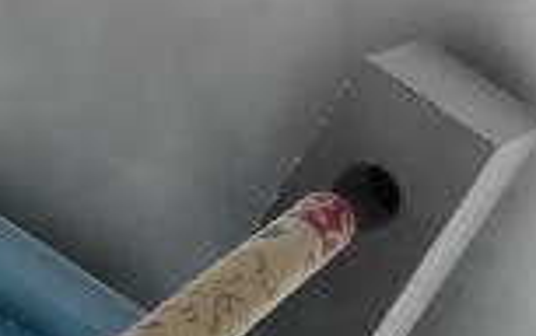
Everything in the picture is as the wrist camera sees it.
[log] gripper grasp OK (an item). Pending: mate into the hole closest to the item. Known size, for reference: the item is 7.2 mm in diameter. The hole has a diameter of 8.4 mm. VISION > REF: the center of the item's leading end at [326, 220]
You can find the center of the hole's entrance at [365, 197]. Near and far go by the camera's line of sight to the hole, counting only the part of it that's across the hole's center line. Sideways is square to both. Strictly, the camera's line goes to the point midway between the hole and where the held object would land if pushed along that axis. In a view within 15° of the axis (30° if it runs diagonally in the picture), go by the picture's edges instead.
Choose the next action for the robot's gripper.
Swing the item's rear end 4 degrees toward the top of the picture, pivoting on its leading end. Shift the item 1.7 mm to the near side. Then push it straight in.
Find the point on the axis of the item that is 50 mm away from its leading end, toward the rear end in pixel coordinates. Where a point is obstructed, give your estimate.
[198, 323]
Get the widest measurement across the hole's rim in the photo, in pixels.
71 px
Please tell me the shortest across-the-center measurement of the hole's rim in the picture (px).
66 px
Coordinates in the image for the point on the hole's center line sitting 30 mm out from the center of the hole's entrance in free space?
[290, 234]
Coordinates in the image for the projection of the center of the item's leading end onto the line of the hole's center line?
[337, 211]
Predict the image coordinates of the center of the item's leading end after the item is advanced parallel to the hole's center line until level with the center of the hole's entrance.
[355, 206]
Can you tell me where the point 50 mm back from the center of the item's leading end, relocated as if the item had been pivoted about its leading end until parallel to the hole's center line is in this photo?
[180, 292]
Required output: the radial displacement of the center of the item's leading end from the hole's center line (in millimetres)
1.7 mm
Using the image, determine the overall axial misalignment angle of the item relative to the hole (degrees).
4 degrees
